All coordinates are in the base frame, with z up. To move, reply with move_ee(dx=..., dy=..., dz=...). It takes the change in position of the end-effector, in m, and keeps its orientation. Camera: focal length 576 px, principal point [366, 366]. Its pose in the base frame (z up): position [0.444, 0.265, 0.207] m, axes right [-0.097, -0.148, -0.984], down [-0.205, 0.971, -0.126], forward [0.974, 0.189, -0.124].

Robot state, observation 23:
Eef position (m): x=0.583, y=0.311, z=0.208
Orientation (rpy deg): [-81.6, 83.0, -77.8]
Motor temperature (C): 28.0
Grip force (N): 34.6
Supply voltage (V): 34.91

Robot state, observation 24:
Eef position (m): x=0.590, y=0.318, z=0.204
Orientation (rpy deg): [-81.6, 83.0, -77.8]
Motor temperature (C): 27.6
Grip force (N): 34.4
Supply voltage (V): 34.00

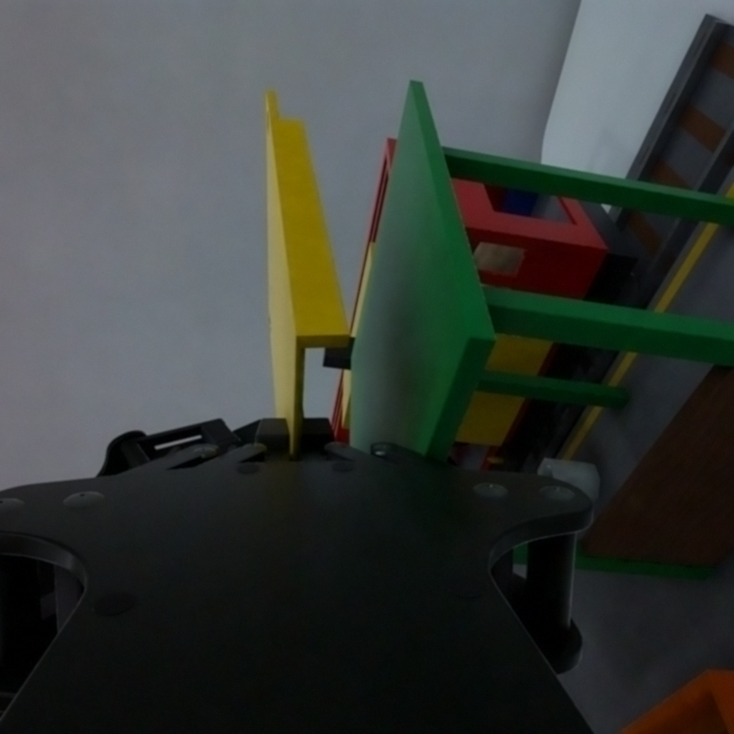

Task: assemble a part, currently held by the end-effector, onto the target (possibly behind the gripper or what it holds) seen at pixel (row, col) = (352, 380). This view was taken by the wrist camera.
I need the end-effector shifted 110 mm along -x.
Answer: move_ee(dx=-0.110, dy=0.000, dz=0.000)
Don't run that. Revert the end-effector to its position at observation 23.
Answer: move_ee(dx=-0.007, dy=-0.007, dz=0.004)
